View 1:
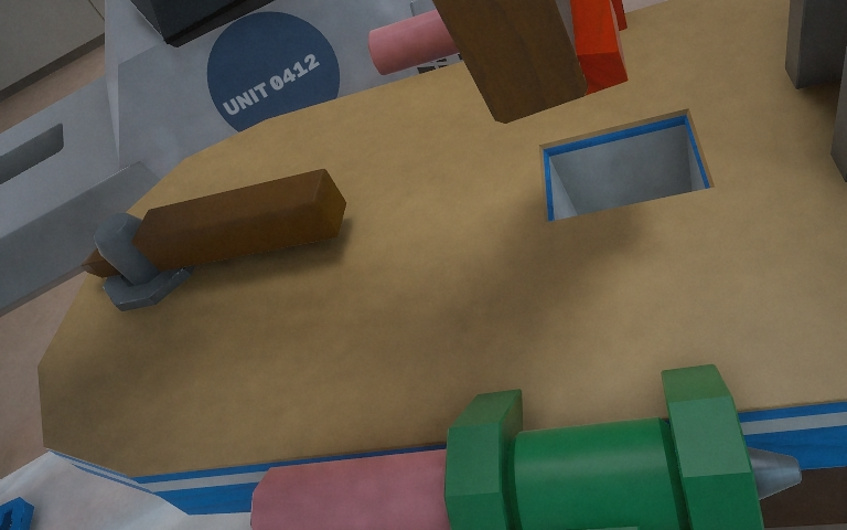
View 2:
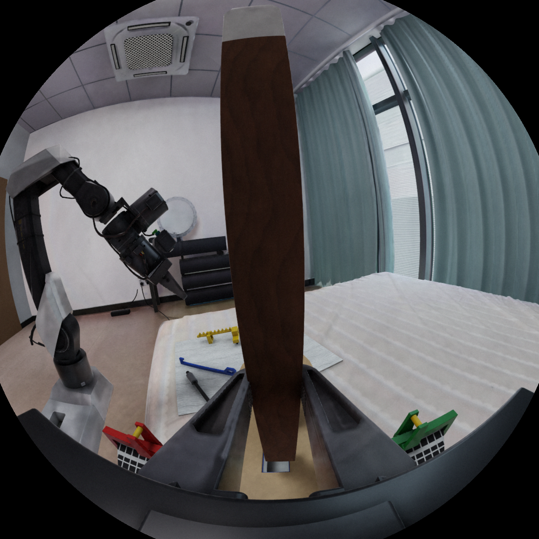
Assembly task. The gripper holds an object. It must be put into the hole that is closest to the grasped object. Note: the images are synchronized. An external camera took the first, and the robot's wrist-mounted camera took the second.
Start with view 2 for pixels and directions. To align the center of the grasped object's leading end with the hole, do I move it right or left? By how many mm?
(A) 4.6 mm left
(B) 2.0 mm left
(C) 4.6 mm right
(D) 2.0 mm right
A
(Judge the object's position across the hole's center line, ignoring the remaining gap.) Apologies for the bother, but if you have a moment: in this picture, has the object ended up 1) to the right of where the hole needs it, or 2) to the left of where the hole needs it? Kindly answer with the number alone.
1
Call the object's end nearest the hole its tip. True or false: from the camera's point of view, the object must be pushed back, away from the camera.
True
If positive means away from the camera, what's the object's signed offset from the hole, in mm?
-6.9 mm
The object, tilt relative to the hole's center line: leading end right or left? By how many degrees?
Left, 0.6 deg
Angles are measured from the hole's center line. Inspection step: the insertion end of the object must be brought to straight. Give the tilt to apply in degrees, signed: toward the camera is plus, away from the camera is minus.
6.6°
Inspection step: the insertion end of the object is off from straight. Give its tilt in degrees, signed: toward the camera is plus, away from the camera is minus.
-6.6°
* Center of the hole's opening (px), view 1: [618, 164]
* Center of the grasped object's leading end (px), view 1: [559, 70]
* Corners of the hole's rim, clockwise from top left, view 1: [540, 145], [687, 109], [712, 186], [545, 221]
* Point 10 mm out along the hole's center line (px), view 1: [610, 125]
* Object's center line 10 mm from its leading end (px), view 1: [539, 21]
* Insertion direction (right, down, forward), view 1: [0.35, 0.64, 0.68]
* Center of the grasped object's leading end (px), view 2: [280, 450]
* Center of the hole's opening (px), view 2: [275, 458]
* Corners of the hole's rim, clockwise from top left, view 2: [263, 445], [288, 444], [290, 471], [261, 472]
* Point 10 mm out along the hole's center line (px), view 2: [275, 453]
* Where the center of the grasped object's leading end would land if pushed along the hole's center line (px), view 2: [281, 463]
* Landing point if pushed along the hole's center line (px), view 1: [589, 187]
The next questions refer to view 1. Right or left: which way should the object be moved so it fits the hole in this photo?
right
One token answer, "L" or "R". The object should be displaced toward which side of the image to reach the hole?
R
